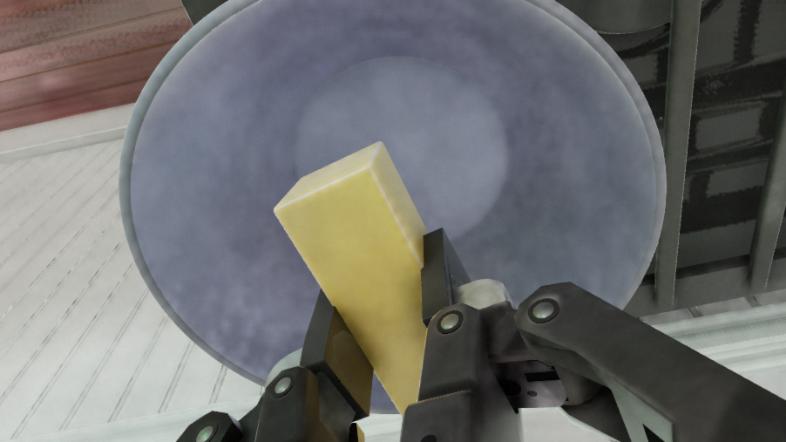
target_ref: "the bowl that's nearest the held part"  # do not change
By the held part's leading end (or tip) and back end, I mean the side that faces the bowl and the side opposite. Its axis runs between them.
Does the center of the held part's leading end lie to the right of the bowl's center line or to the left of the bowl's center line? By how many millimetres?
Left, 0.1 mm
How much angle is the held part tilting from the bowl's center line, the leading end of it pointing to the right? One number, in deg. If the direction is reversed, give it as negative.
4
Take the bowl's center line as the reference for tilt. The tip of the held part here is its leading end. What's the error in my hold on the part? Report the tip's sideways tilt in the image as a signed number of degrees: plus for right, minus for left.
4°
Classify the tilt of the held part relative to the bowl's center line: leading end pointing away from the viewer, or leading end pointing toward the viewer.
Away
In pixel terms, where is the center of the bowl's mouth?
[403, 255]
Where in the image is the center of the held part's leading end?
[403, 276]
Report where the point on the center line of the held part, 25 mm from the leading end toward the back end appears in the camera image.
[398, 319]
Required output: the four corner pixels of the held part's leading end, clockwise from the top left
[299, 178], [382, 139], [492, 359], [420, 385]
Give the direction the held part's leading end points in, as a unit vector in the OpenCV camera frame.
[0.00, -0.41, 0.91]
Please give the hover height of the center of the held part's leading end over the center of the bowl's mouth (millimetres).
10.1 mm
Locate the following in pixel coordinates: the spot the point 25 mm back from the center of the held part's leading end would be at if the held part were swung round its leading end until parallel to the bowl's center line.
[404, 335]
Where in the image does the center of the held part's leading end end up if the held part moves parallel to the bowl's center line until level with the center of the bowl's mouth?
[403, 256]
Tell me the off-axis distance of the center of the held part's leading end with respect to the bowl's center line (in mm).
0.4 mm
